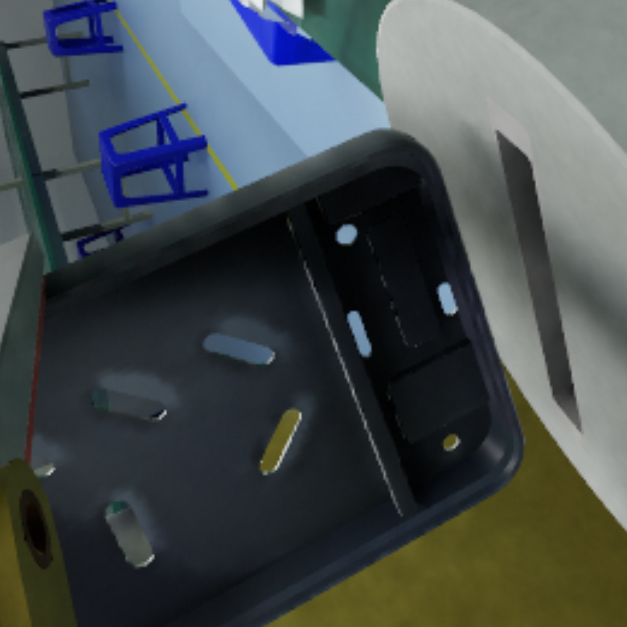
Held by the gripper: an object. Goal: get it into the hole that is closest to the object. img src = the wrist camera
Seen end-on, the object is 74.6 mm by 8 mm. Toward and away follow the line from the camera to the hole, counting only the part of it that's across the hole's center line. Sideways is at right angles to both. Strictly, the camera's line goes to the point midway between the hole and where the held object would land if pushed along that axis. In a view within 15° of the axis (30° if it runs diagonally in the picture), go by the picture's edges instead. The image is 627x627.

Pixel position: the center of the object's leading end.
[476, 299]
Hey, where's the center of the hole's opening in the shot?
[543, 298]
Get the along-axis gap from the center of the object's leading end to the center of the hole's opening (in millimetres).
11 mm
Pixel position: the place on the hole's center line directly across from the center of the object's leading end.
[494, 328]
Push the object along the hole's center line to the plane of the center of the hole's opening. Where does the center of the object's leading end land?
[525, 269]
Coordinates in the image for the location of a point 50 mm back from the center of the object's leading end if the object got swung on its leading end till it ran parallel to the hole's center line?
[225, 450]
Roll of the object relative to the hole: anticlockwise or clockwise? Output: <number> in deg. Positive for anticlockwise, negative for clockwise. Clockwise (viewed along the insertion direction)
15
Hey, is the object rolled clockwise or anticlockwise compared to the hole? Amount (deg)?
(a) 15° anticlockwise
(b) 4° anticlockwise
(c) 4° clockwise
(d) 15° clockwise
a
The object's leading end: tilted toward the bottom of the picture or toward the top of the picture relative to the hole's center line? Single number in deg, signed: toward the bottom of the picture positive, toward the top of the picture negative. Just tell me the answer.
4
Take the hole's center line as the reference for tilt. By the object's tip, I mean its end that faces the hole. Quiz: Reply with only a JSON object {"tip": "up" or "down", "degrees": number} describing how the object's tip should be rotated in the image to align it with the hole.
{"tip": "up", "degrees": 4}
